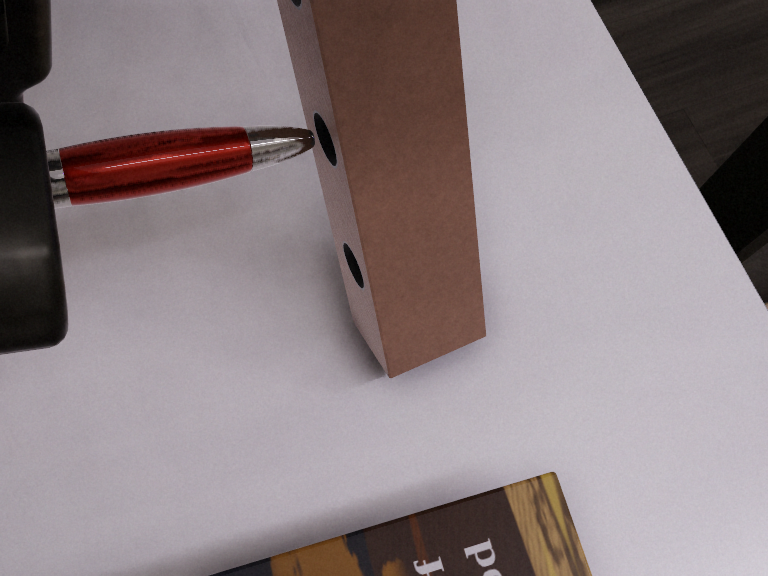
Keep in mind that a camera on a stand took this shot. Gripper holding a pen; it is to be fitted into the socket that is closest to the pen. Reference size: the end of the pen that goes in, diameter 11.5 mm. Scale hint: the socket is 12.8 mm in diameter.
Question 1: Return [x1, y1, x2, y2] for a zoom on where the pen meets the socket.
[100, 40, 360, 300]
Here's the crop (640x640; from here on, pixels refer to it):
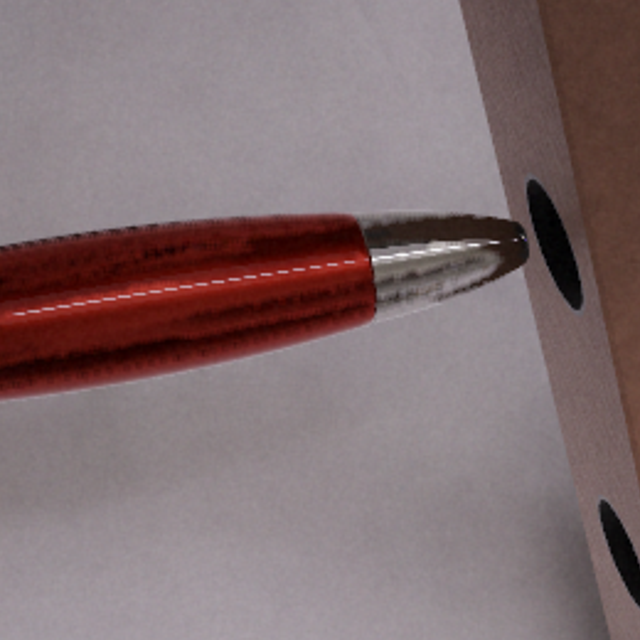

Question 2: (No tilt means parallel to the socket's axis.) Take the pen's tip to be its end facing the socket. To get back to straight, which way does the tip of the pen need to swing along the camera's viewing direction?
Toward the camera

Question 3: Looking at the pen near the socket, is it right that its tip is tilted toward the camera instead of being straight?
No

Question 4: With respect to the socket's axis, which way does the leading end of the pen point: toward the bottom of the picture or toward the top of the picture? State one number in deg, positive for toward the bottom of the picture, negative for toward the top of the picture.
10

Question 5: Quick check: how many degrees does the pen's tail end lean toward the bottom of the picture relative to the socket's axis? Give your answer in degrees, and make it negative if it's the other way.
-10

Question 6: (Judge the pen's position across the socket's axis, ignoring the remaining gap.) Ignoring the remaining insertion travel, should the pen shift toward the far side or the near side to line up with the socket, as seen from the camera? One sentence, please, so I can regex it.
It should shift toward the far side.

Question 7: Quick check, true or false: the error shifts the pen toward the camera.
True

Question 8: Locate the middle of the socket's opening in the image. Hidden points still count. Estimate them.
(554, 245)

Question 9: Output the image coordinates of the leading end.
(523, 242)

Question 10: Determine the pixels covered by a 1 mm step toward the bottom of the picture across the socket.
11.0

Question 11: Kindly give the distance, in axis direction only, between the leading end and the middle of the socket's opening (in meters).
0.0031 m

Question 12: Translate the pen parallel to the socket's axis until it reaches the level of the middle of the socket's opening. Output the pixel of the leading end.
(555, 231)

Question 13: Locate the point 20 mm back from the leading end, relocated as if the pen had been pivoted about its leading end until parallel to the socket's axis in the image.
(317, 318)

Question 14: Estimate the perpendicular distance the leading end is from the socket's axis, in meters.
0.0026 m

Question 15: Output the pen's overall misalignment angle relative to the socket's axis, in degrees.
11°
